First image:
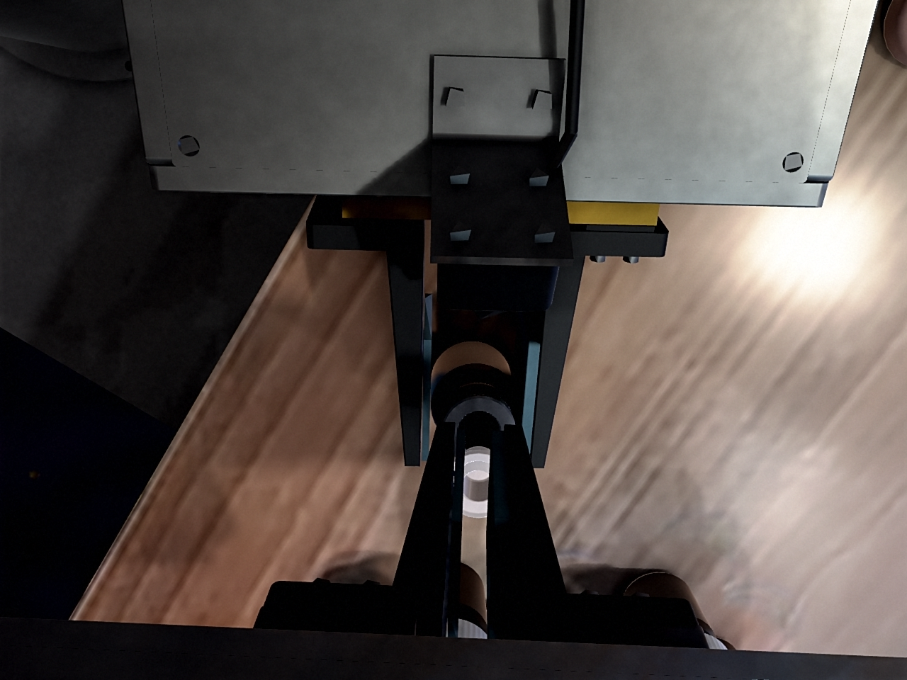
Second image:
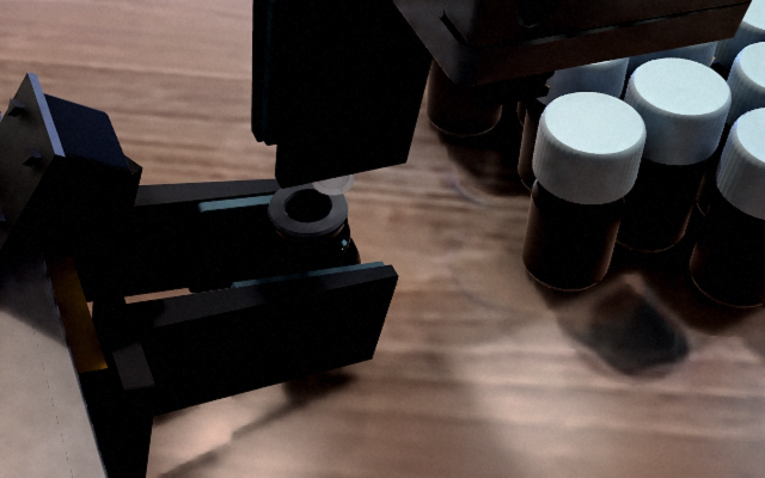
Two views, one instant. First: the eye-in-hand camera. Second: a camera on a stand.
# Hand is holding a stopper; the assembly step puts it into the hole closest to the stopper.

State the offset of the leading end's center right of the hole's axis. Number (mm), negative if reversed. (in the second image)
+6.0
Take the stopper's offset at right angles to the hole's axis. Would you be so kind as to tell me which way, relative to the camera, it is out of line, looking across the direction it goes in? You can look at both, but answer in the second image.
Away from the camera
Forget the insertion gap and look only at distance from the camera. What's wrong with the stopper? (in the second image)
Too far from the camera.
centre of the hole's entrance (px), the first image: [479, 432]
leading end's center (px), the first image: [478, 464]
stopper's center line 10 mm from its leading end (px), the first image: [478, 481]
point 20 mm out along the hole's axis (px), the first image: [483, 463]
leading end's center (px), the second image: [332, 180]
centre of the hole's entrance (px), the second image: [308, 205]
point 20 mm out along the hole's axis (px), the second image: [304, 141]
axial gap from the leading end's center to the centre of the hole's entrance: 6.0 mm
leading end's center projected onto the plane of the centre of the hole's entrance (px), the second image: [333, 198]
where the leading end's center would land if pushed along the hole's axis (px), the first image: [477, 454]
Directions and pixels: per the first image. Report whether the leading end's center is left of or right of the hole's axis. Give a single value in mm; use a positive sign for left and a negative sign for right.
+1.2
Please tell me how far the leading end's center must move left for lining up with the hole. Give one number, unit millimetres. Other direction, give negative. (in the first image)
-1.2
